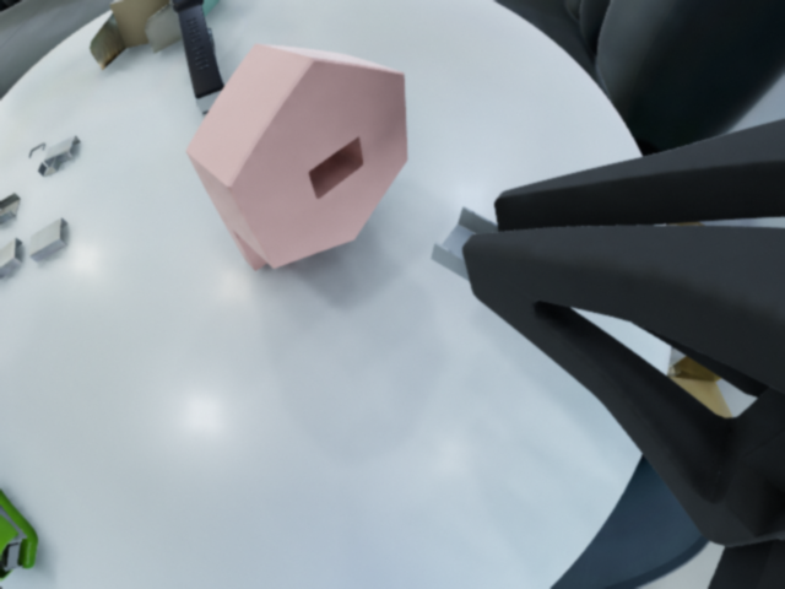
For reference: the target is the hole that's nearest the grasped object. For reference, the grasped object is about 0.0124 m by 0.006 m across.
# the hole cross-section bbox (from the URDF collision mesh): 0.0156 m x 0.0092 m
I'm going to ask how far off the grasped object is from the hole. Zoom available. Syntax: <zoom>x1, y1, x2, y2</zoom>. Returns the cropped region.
<zoom>260, 70, 520, 330</zoom>
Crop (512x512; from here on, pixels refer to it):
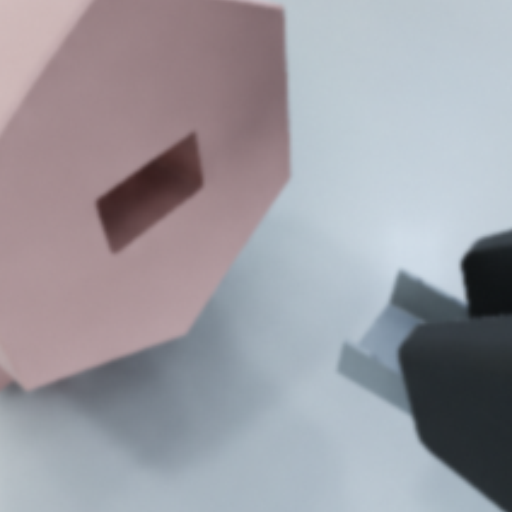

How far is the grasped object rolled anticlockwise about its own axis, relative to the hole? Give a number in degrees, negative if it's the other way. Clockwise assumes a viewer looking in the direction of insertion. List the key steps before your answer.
Across its leading end, its midline runs from (339, 359) to (395, 285)
Matched to the hole, that would run from (338, 360) to (396, 283)
So it's rolled about 3° clockwise
=> -3

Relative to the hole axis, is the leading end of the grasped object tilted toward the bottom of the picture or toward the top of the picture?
Down

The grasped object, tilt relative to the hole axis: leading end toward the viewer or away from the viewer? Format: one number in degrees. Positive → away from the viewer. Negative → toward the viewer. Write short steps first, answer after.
If it were straight, the grasped object would be seen about 70° from end-on
It's seen about 79° from end-on
Its tail end leans 79 - 70 = 9° away from the viewer, so its leading end points toward the viewer
=> -9

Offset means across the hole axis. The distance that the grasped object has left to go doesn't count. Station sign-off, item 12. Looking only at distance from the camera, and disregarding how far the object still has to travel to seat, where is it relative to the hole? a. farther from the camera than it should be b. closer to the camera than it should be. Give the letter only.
a

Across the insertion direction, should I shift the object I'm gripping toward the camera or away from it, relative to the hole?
I should shift it toward the camera.
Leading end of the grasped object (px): (368, 320)
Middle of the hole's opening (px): (153, 193)
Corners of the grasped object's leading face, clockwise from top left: (400, 267), (390, 302), (335, 375), (343, 341)
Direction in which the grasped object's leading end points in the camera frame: [-0.83, -0.51, 0.23]

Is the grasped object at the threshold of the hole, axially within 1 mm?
No
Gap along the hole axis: 29.3 mm
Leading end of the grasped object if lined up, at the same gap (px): (350, 315)
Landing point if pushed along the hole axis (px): (179, 203)
